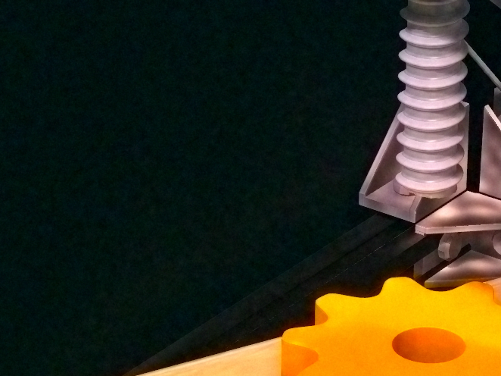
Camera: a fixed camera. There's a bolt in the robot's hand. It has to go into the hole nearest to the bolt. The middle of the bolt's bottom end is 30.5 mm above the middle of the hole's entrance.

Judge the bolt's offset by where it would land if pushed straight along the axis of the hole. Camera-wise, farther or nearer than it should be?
Farther
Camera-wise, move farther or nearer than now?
Nearer
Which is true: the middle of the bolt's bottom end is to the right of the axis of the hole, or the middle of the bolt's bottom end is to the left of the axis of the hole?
Left
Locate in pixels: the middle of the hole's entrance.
(428, 344)
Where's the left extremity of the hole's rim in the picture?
(391, 343)
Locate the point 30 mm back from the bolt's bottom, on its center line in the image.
(431, 33)
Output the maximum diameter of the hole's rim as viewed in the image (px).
73 px
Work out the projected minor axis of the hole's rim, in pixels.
36 px
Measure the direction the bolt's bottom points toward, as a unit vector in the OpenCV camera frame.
[-0.04, 0.86, 0.51]
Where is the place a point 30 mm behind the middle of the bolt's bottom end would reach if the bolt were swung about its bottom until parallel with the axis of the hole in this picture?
(432, 32)
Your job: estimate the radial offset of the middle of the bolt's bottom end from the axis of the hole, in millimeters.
3.8 mm
